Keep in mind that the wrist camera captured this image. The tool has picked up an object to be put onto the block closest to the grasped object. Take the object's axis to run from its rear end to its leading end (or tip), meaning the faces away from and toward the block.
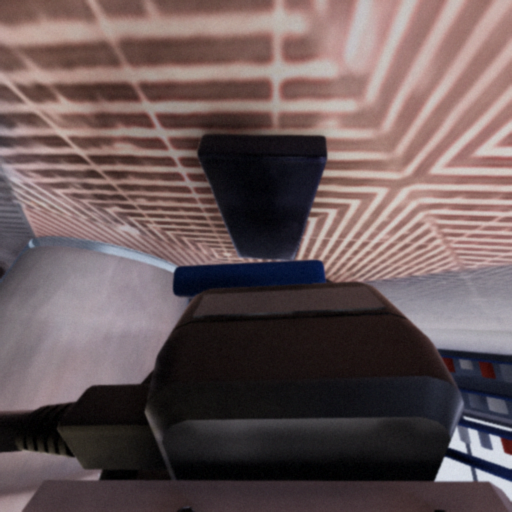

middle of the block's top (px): (264, 229)
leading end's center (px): (258, 283)
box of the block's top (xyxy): [194, 154, 329, 262]
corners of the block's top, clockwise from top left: (194, 154), (329, 156), (294, 262), (238, 258)
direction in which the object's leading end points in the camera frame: [-0.04, -0.97, 0.25]
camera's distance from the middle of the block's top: 16.5 cm
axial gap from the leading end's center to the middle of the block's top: 46.3 mm
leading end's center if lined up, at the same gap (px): (259, 285)
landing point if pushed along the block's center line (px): (263, 226)
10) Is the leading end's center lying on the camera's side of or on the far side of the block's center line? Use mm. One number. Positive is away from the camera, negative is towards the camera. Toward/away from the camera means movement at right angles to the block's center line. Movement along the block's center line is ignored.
-4.4
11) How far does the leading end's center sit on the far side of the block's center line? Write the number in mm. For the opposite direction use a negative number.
-4.4
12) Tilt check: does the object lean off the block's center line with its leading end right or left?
left
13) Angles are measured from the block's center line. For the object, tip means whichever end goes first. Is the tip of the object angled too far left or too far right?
Too far left
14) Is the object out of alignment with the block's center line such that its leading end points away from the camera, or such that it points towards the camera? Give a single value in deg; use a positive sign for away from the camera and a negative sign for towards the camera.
-6.8
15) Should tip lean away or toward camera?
away
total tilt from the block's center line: 10.2 degrees
